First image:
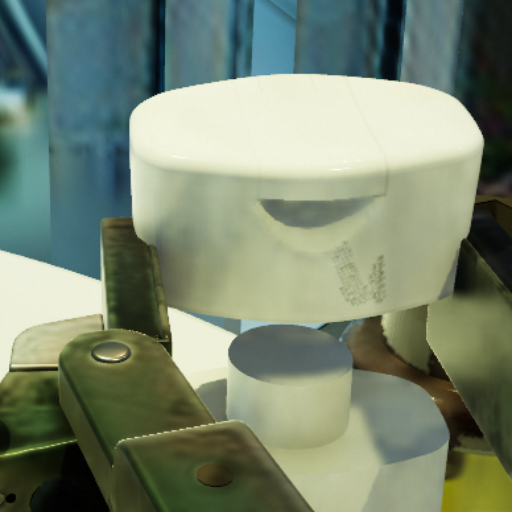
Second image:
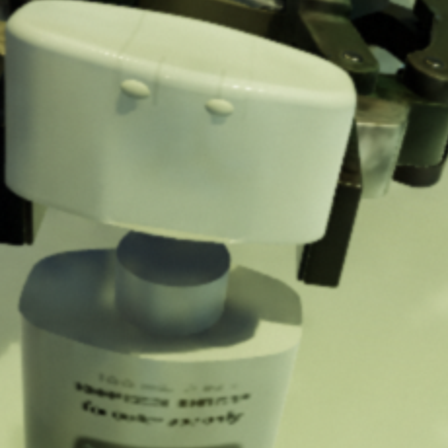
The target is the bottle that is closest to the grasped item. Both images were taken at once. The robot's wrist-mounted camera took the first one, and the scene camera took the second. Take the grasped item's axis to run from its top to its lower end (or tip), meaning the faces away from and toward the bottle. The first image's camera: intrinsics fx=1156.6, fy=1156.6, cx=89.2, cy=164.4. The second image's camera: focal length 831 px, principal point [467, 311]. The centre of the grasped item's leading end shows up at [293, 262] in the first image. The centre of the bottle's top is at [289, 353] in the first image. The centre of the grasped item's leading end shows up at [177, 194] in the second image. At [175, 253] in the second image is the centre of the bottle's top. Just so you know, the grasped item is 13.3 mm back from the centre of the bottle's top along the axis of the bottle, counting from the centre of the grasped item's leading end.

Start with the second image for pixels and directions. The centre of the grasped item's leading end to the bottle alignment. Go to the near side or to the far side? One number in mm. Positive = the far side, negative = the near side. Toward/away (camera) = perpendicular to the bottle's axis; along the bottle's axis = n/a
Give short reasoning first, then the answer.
The second image: lower end at [177, 194], bottle at [175, 253]
The first image: lower end at [293, 262], bottle at [289, 353]
Let g be the gap along the axis, d the offset away from the second image's camera, and s the offset to the right in the second image
s ≈ -0.6 mm
In the second image it looks 9.1 mm out along the axis: 0.8 g + 0.6 d = 9.1
In the first image it looks 13.0 mm out along the axis: 0.88 g - 0.47 d - 0.12 s = 13.0
Solving: g = 13.3 mm, d = -2.6 mm
=> 2.6

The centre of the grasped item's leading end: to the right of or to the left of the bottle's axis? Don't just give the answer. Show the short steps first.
Lower end at [177, 194], bottle at [175, 253]
Gap along the axis ≈ 13.3 mm
Pushed straight on, it lands at [170, 262]
Its miss has a component of 4.1 px left
Scale that way ≈ 6.43 px/mm
Offset = 4.1 / 6.43 = 0.6 mm
=> Left

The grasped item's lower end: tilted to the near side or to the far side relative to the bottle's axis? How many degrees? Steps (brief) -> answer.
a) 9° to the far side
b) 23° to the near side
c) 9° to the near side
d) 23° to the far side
Lower end at [177, 194]
20 mm back along its center line: [192, 67]
If it were straight, that would be at [189, 74]
The difference has a component of 9.1 px to the far side
At about 3.08 px/mm, that's 9.1 / 3.08 = 3.0 mm
Its top leans asin(3.0 / 20) = 9° that way, so its lower end points to the near side
=> c

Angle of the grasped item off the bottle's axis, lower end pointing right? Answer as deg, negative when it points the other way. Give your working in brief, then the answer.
Lower end at [177, 194]
20 mm back along its center line: [192, 67]
If it were straight, that would be at [189, 74]
The difference has a component of 2.6 px right
At about 7.52 px/mm, that's 2.6 / 7.52 = 0.3 mm
Its top leans asin(0.3 / 20) = 1° that way, so its lower end points left
=> -1
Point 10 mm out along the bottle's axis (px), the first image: [292, 291]
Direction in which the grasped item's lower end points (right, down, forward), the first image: [0.03, 0.88, 0.48]
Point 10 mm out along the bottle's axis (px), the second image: [180, 203]
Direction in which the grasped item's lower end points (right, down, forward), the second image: [-0.27, 0.84, 0.47]
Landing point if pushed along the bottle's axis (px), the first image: [290, 344]

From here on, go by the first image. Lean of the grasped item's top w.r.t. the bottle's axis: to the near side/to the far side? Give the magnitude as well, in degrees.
8° to the near side

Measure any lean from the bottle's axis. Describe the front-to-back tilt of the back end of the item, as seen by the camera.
Leaning toward the camera
